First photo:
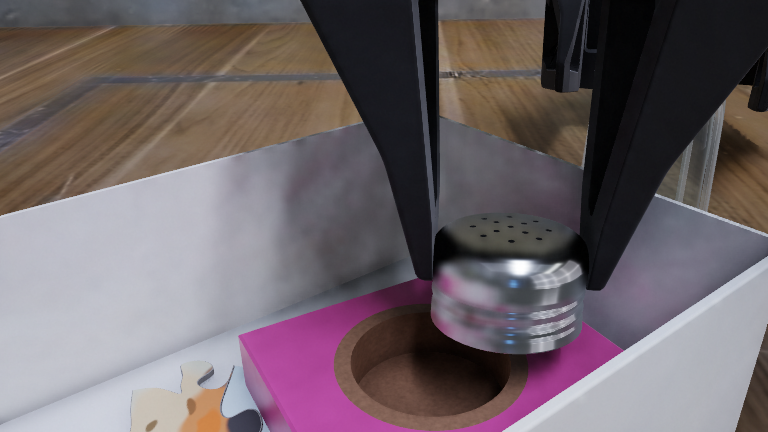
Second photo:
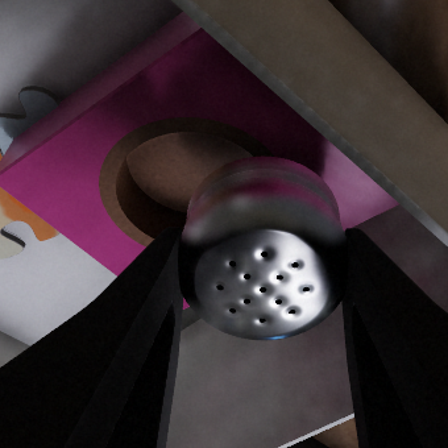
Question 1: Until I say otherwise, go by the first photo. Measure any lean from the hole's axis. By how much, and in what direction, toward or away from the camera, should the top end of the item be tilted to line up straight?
9° toward the camera

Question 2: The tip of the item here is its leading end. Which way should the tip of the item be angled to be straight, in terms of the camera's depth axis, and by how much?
Away from the camera, 9°

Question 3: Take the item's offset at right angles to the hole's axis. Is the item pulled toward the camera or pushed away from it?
pushed

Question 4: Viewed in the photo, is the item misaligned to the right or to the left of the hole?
Right
